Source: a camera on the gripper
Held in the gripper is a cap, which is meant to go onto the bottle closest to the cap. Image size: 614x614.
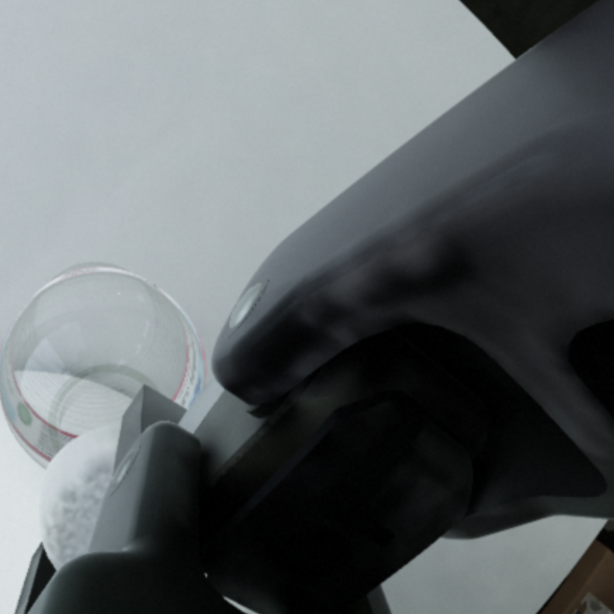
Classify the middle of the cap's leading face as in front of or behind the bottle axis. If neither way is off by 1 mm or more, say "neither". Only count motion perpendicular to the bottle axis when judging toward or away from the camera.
behind

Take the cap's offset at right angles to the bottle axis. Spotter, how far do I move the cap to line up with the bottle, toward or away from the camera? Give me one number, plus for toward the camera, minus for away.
+2.0 mm

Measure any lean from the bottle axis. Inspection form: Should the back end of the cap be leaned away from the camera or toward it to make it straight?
The back end should be leaned 6.6° toward the camera.

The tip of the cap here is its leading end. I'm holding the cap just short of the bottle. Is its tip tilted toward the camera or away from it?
Toward the camera.

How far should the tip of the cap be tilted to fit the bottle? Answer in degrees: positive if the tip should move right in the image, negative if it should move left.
+3.7°

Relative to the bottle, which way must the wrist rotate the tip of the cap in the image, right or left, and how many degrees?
Right, 3.7 degrees
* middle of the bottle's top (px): (110, 438)
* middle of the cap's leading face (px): (120, 497)
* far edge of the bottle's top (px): (117, 486)
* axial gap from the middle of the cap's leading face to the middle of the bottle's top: 25.5 mm
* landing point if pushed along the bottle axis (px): (112, 447)
